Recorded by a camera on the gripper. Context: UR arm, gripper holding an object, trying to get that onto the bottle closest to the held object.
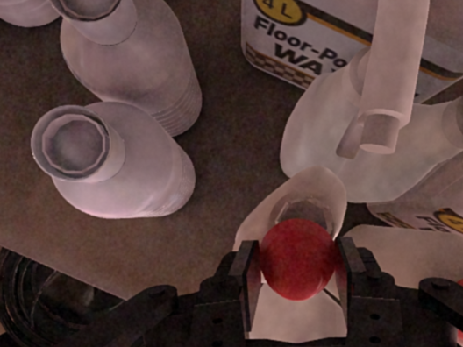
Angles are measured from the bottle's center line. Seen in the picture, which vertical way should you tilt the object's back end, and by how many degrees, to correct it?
Up, 8.1°
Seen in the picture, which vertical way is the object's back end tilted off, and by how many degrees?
Down, 8.1°
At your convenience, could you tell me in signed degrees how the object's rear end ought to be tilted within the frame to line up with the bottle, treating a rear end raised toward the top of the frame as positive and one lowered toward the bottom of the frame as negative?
+8.1°
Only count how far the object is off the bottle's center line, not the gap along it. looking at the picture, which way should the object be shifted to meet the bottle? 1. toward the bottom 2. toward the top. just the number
2
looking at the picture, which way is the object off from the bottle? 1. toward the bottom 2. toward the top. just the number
1
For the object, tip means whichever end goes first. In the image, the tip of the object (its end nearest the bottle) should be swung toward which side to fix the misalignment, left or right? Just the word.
left
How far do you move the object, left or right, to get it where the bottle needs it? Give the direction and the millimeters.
6 mm right
